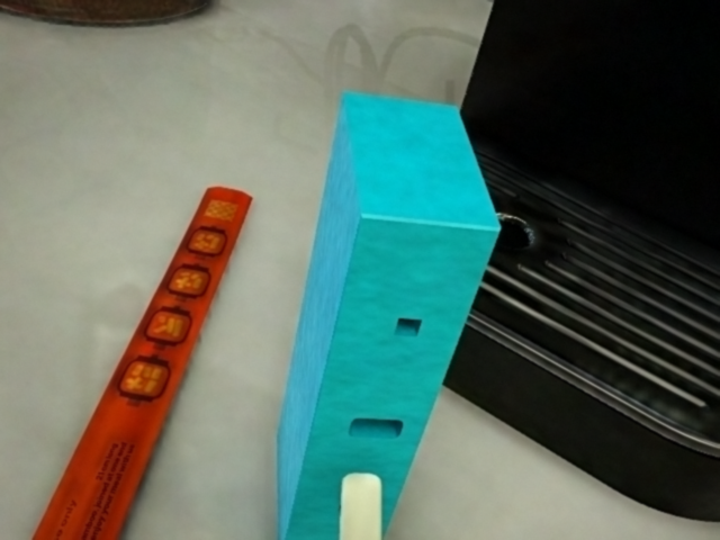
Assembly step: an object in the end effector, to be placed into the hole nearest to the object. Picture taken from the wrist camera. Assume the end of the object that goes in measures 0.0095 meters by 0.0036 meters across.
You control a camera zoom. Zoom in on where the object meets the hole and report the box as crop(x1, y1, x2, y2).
crop(260, 350, 450, 540)
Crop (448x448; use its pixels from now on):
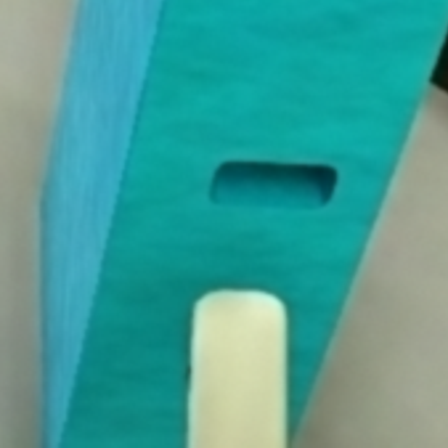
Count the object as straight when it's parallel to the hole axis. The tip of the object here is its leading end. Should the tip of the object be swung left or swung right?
It should be swung left.
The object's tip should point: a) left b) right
a
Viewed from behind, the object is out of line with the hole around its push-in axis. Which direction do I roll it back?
Clockwise
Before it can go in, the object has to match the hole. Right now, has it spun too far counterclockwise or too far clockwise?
counterclockwise
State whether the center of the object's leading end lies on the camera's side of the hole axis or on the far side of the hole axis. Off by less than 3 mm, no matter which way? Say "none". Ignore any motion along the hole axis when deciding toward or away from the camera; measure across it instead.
none
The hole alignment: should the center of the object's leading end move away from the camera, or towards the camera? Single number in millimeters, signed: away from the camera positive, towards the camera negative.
-0.4
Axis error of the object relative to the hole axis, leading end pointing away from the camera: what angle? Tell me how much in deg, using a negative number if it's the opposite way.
-2
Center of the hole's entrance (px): x=273, y=185
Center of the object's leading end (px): x=240, y=296
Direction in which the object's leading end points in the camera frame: [0.02, -0.68, 0.73]
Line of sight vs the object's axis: 58°
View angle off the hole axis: 52°
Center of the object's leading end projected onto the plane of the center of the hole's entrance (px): x=229, y=193
